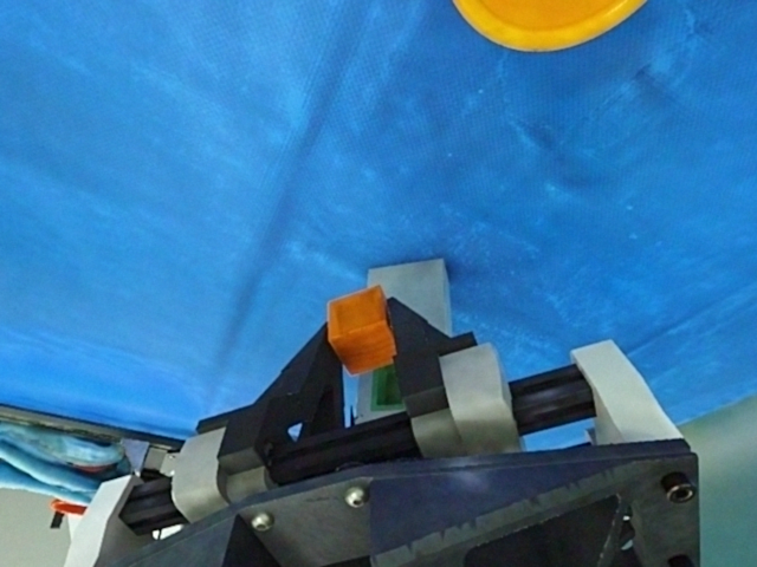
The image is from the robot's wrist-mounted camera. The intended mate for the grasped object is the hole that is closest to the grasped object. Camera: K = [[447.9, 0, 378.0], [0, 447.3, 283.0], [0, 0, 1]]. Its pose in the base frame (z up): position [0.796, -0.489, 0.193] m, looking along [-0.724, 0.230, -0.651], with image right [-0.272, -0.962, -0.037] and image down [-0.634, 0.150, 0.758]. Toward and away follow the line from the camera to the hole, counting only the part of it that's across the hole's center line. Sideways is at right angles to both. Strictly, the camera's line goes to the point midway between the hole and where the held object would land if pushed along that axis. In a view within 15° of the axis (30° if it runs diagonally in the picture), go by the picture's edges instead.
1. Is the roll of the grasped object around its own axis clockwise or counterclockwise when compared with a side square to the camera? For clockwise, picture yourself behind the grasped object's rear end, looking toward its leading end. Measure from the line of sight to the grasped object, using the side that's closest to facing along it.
Clockwise
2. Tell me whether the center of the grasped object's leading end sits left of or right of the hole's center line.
Left
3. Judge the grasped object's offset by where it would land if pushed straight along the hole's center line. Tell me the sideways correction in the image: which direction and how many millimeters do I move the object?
Right, 5.1 mm
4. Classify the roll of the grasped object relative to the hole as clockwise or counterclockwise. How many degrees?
Counterclockwise, 12°
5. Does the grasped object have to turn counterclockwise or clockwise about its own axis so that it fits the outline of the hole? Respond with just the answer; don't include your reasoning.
Clockwise
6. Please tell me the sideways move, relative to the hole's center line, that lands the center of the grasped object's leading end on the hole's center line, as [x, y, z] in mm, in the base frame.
[0.0, -5.0, -1.1]
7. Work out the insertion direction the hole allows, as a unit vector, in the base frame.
[-1.00, 0.00, 0.00]
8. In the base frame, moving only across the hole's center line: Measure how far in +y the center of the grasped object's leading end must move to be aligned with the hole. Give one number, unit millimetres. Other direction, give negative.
-5.0
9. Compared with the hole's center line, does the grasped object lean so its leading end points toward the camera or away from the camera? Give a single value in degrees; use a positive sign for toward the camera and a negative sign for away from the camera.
10
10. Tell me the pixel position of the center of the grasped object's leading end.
(374, 348)
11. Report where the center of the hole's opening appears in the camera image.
(402, 380)
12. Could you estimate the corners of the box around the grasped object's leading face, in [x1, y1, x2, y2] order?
[348, 321, 405, 377]
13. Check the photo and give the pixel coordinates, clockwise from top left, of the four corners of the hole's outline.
(379, 360), (427, 355), (428, 402), (376, 405)
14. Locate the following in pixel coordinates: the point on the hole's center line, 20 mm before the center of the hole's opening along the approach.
(392, 360)
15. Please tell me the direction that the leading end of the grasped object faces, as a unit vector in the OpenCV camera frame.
[0.33, 0.74, 0.59]
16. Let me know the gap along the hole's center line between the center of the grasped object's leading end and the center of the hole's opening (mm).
33.4 mm
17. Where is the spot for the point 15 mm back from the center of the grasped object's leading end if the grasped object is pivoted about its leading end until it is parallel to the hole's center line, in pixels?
(365, 330)
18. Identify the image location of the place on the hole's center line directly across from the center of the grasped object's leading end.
(385, 345)
